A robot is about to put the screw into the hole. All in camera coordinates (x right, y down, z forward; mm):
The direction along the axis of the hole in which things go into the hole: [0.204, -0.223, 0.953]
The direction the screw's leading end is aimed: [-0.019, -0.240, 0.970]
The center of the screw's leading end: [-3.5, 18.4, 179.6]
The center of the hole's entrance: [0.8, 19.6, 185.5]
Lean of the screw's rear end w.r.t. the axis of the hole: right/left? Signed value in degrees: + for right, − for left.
13
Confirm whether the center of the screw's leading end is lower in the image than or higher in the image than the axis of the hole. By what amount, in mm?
Higher, 2.5 mm
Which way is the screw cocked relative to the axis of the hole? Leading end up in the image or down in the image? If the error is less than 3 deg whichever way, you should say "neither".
neither
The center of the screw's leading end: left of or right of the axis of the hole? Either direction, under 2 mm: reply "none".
Left
